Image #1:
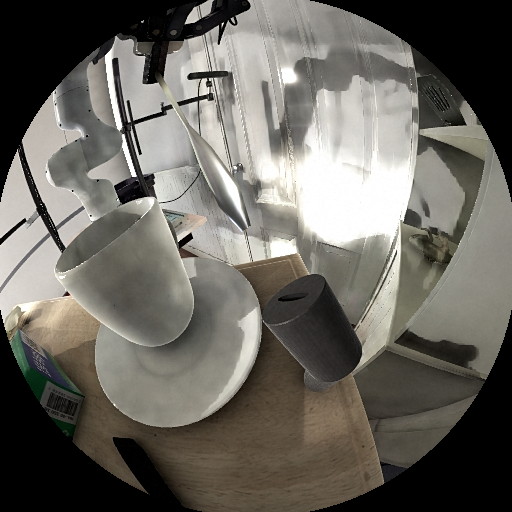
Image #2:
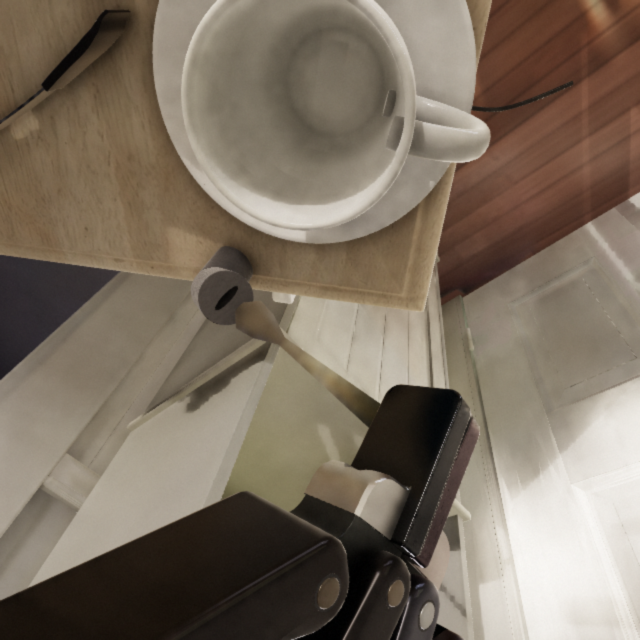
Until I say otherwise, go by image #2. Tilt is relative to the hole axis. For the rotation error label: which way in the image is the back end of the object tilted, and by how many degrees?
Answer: Right, 5.2°

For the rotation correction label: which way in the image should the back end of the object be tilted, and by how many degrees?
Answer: Left, 5.2°

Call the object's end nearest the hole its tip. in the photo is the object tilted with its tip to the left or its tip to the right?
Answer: left

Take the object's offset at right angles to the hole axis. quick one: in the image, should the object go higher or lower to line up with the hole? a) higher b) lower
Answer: a

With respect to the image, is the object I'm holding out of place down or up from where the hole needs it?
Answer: down

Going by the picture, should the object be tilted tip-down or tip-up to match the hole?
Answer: tip-down

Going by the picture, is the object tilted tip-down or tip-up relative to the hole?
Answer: tip-up

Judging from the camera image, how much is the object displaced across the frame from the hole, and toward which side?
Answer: 1.2 mm toward the right
